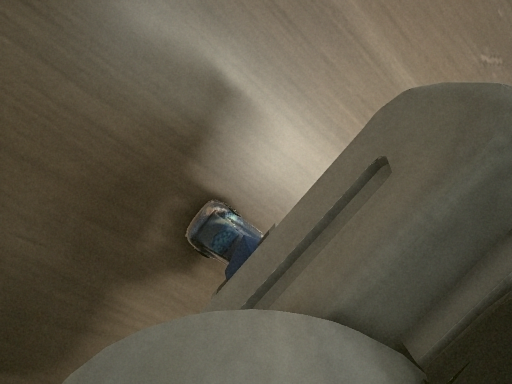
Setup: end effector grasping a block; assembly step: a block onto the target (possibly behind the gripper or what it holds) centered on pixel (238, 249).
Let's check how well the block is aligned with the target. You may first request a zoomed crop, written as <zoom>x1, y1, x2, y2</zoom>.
<zoom>200, 200, 310, 310</zoom>
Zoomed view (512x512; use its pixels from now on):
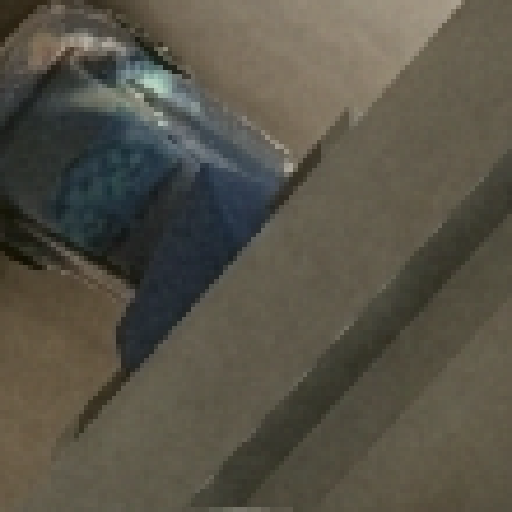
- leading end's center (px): [248, 278]
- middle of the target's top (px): [181, 231]
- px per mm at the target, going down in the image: 7.3
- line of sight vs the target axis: 28°
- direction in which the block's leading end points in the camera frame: [-0.19, -0.33, 0.92]
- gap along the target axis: 12 mm
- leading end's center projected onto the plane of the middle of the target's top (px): [220, 238]
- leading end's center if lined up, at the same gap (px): [207, 271]
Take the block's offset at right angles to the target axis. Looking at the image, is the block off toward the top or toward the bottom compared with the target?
It's off toward the bottom of the image.
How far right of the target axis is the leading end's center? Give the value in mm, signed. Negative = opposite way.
5
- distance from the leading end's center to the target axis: 5 mm
